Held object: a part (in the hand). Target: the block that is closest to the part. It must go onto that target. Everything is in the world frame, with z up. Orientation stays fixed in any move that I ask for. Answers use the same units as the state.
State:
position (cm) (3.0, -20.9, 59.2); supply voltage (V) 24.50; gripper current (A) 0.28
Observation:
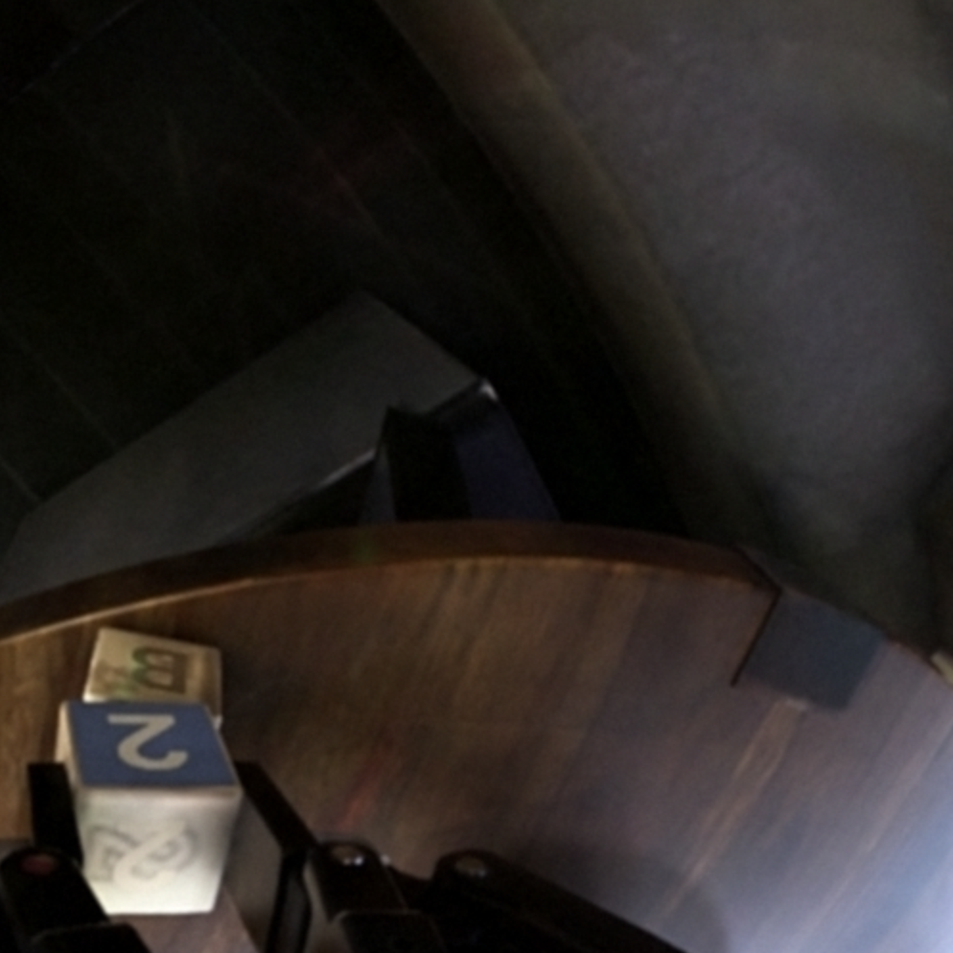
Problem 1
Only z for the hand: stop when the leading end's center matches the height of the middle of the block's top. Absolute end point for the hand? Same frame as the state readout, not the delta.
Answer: (3.0, -20.9, 57.9)
